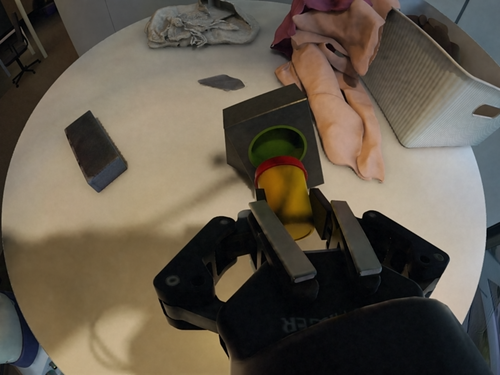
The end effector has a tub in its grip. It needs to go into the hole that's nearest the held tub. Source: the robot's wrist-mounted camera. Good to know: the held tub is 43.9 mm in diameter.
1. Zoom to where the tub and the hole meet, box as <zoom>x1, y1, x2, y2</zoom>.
<zoom>220, 100, 380, 260</zoom>
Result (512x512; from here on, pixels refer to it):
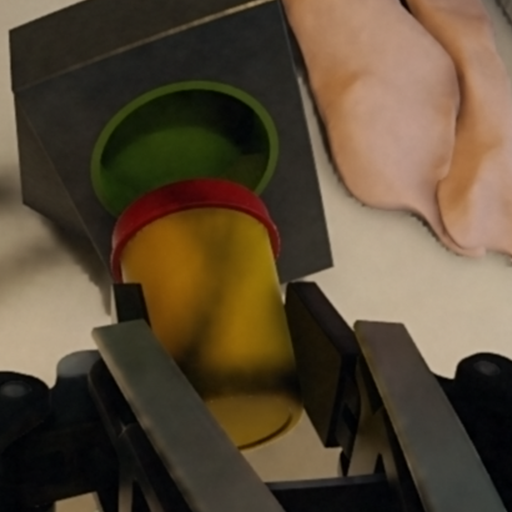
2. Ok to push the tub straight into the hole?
Not yet. Swing the tub's rear end 5° to the right and 6° nearer to the camera, pivoting on its leading end. Move the tub 4.4 mm to the right and 15.7 mm nearer to the camera. Then push it straight in.
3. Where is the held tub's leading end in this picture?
(191, 231)
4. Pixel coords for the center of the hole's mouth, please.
(186, 163)
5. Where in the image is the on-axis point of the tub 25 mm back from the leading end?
(205, 309)
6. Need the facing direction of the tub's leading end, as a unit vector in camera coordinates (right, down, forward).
[-0.07, -0.80, 0.59]
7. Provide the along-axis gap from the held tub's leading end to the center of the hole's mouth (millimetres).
8.4 mm
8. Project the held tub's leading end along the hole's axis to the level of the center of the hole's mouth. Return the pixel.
(184, 211)
